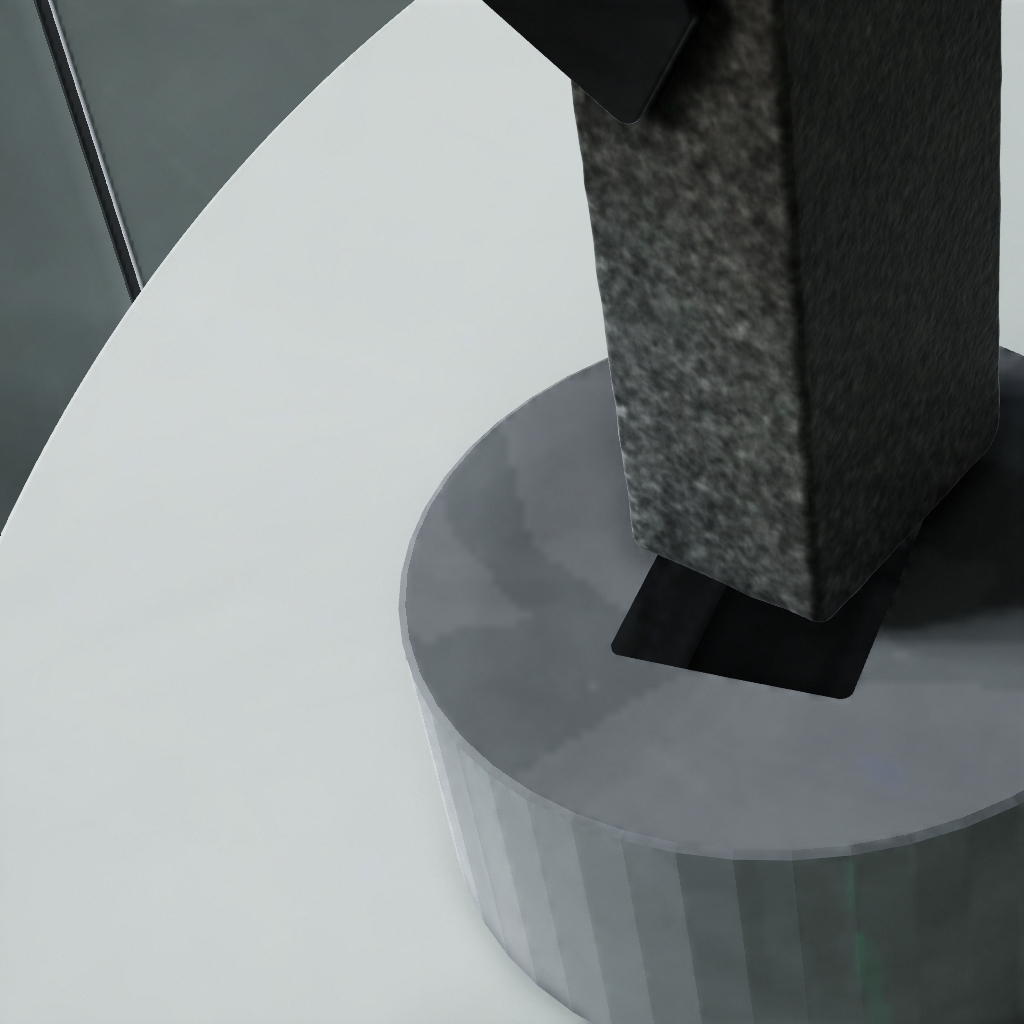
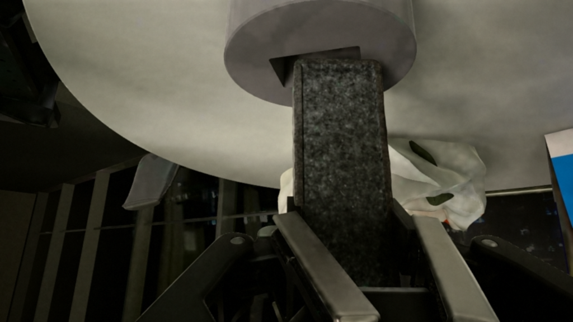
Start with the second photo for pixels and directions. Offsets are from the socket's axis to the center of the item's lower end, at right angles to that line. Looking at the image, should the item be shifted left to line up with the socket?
Yes

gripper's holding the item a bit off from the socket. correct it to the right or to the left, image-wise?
to the left

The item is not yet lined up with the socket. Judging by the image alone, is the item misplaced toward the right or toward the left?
Toward the right

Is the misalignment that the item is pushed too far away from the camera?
Yes

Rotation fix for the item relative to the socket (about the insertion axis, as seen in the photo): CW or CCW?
CCW
